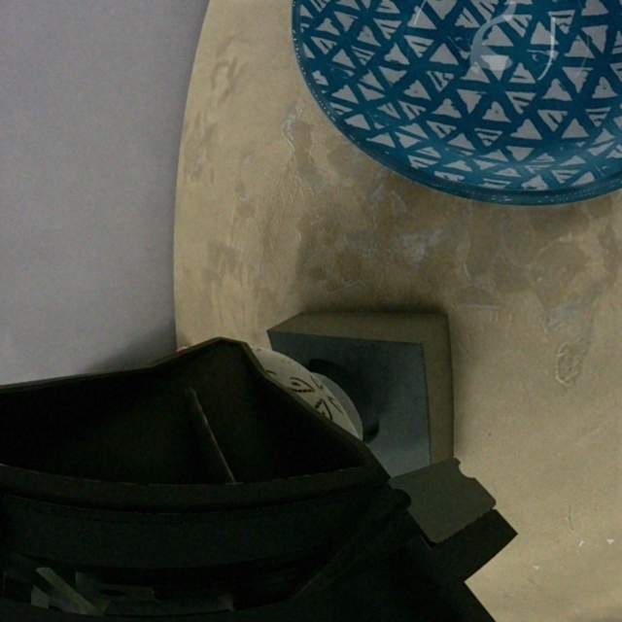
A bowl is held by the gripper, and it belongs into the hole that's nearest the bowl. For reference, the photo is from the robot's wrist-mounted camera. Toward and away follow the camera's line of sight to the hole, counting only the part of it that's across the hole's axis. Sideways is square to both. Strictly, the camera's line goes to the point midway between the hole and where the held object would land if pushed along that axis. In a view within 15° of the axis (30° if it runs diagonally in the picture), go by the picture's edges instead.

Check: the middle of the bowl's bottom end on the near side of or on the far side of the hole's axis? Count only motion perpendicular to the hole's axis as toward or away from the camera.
near side
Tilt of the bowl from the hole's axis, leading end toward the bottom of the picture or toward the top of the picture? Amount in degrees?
down, 5.6°
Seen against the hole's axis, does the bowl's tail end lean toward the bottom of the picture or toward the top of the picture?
up
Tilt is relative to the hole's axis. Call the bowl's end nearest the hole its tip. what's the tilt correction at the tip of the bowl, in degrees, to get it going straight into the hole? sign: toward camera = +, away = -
-1.8°
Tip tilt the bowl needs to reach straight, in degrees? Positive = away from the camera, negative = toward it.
+1.8°
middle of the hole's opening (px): (333, 405)
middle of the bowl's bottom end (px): (328, 412)
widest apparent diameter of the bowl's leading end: 91 px
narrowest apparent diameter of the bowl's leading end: 48 px
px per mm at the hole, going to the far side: 1.0
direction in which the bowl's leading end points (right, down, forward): [0.73, -0.30, 0.61]
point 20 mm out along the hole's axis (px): (310, 425)
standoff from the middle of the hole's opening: 10 mm
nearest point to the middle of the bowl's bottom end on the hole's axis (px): (322, 415)
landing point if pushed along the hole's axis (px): (340, 402)
